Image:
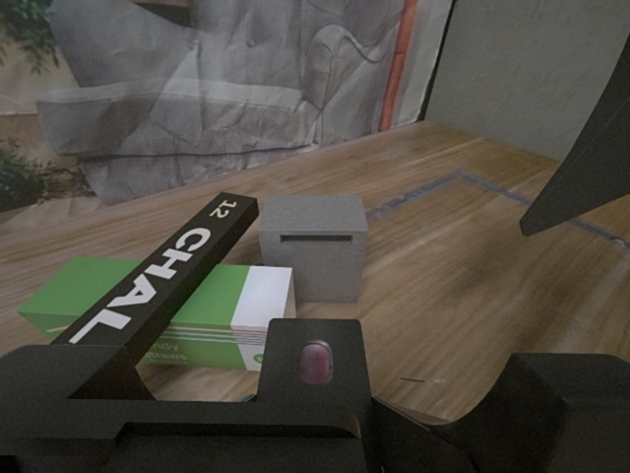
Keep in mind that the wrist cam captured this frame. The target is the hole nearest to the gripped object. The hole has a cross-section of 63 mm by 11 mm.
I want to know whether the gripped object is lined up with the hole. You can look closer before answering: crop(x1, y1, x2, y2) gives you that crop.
crop(190, 150, 480, 440)
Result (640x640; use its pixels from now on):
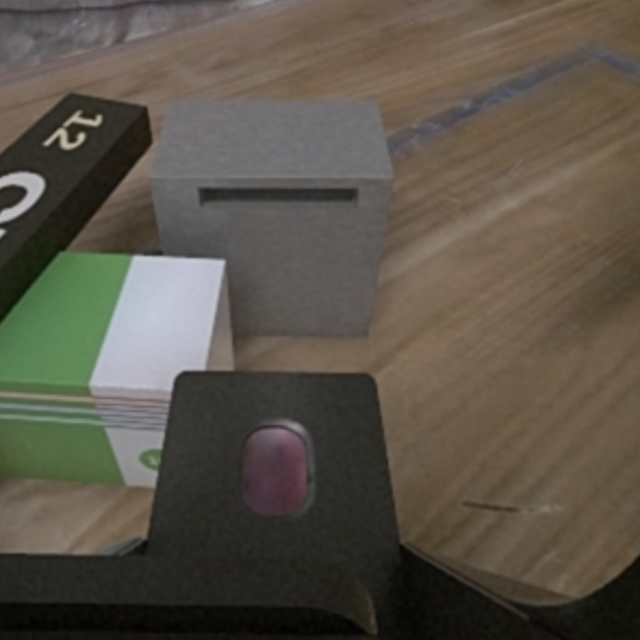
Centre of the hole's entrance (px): [278, 198]
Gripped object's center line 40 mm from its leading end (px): [273, 514]
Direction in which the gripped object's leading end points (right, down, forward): [0.01, -0.60, 0.80]
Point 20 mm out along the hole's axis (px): [277, 234]
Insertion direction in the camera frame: [0.01, -0.65, 0.76]
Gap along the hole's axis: 74.5 mm
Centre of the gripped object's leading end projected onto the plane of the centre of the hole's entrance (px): [277, 216]
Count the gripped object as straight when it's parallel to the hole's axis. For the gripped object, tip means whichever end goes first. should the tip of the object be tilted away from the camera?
no
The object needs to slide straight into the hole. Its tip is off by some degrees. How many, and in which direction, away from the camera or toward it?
3 degrees, away from the camera.
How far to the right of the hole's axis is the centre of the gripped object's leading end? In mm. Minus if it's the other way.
-0.2
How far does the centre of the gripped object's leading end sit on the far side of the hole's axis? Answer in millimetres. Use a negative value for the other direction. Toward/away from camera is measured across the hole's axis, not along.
9.4
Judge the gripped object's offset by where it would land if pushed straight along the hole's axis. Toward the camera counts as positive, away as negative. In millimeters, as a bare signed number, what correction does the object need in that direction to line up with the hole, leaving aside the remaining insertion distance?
9.4
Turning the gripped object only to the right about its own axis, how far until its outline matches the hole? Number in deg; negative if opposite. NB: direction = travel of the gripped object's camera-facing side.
-1
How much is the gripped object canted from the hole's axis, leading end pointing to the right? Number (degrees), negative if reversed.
0
